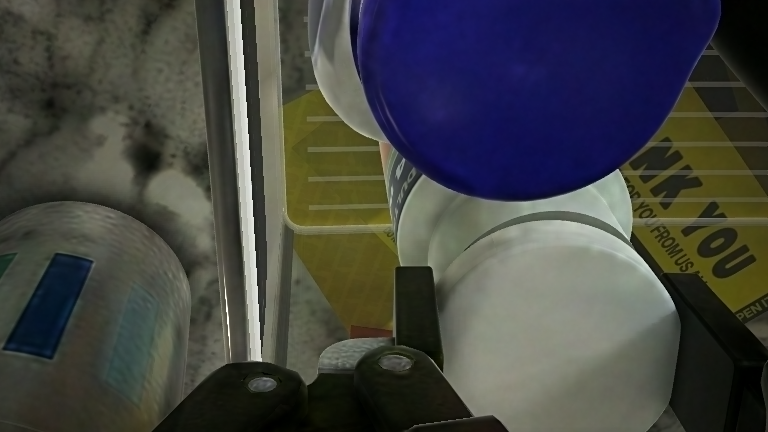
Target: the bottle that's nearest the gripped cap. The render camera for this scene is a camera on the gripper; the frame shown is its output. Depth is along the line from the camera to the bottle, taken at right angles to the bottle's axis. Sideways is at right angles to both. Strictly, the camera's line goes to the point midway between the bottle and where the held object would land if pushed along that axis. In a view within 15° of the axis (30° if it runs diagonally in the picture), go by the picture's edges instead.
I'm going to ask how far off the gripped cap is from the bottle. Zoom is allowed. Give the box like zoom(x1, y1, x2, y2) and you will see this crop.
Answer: zoom(370, 92, 710, 432)
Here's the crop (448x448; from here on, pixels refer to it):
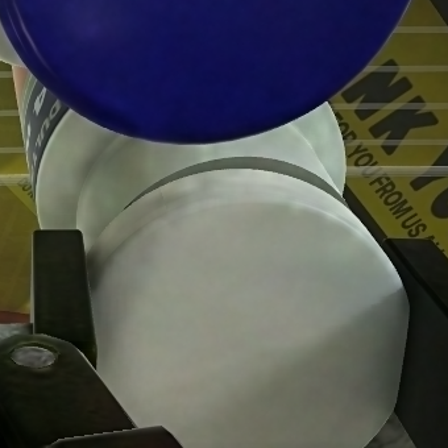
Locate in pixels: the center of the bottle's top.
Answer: (227,276)
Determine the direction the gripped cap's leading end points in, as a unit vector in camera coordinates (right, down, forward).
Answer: [0.01, -0.33, 0.95]
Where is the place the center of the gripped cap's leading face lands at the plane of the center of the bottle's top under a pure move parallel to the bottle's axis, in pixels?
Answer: (219,292)
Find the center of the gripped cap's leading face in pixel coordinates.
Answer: (229,320)
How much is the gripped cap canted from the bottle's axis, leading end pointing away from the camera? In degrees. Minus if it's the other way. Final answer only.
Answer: 12.4
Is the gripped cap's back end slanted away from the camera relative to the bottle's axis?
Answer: No
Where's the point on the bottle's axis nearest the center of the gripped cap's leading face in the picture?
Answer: (238,304)
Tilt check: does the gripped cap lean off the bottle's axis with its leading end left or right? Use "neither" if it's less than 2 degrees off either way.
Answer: neither
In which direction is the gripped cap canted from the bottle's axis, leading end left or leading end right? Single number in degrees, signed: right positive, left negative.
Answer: 0.2
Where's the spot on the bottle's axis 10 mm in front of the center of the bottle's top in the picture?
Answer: (243,318)
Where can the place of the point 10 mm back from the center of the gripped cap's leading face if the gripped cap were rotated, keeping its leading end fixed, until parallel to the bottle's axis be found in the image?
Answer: (246,365)
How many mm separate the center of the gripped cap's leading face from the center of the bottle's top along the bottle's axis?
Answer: 6.7 mm
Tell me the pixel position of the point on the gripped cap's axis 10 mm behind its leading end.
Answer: (241,353)
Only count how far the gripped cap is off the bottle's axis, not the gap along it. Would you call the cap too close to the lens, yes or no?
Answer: No
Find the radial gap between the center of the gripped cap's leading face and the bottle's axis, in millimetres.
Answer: 3.0 mm
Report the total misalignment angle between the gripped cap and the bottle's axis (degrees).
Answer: 12.4 degrees
